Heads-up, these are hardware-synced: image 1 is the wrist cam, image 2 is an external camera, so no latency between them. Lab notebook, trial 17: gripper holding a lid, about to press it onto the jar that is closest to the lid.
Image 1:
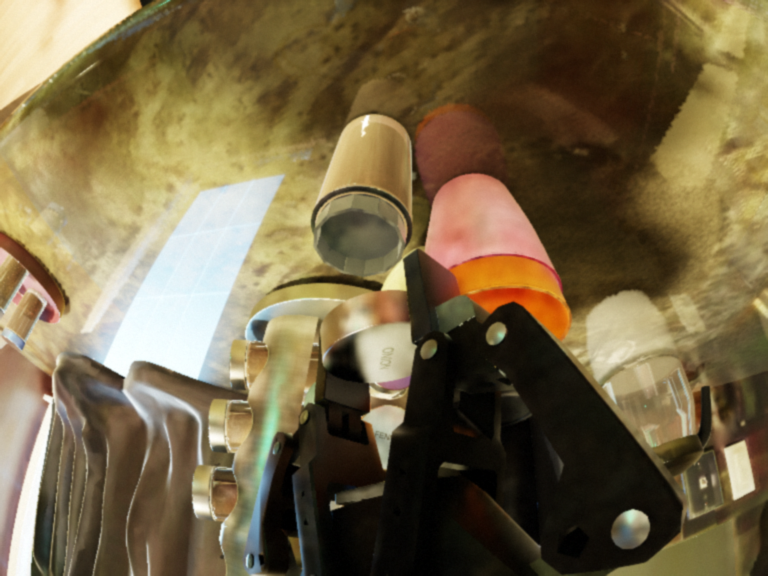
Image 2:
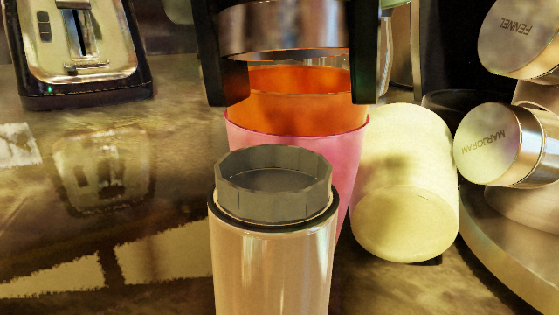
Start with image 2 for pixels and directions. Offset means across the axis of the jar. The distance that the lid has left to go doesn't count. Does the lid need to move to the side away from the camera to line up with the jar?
No

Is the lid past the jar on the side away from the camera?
Yes

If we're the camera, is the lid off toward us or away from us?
away from us

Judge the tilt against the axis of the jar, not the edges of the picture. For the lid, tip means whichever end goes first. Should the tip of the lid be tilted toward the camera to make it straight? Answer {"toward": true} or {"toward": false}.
{"toward": false}

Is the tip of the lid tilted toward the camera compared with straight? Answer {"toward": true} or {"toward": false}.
{"toward": true}

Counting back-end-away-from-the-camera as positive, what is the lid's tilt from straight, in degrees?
12 degrees

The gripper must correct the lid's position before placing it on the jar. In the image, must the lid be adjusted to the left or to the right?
To the left

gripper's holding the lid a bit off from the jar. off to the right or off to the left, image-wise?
to the right

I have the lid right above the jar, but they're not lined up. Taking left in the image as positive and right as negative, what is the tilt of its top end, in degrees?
4°

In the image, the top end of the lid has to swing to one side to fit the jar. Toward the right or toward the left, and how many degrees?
Toward the right, 4°

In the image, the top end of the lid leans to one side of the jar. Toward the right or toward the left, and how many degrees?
Toward the left, 4°
